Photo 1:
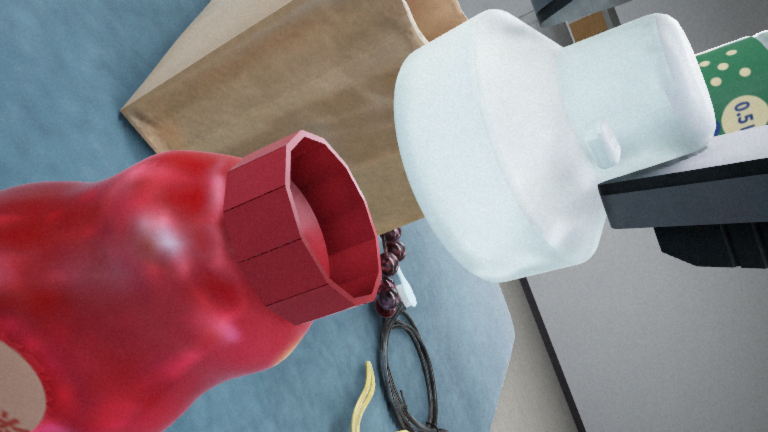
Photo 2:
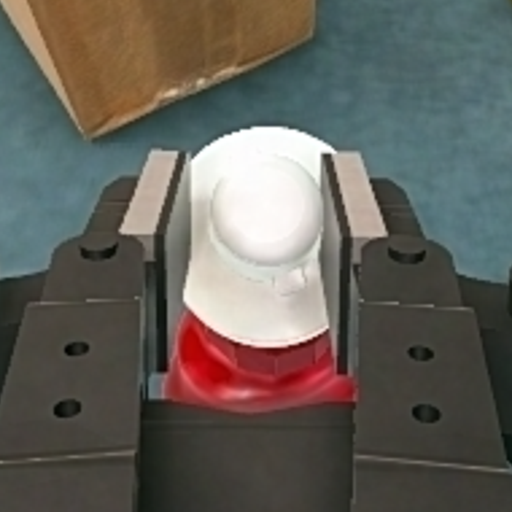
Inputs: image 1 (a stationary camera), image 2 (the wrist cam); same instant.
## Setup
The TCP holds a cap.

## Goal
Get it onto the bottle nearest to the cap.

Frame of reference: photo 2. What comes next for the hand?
Tilt the cap's rear end 16° farther from the camera, pivoting on its leading end. Shift the cap 4.0 mm farther from the camera. Then slide it straight on.
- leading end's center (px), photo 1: (469, 163)
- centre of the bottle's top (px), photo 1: (339, 215)
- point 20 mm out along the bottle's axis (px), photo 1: (432, 179)
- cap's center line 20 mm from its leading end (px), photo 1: (581, 118)
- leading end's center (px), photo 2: (269, 242)
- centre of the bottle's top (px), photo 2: (271, 280)
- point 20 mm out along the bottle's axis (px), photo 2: (270, 242)
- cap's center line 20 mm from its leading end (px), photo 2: (267, 223)
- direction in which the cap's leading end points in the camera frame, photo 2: [0.03, 0.39, 0.92]
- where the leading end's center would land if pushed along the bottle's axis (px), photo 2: (270, 296)
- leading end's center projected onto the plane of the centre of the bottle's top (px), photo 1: (330, 218)
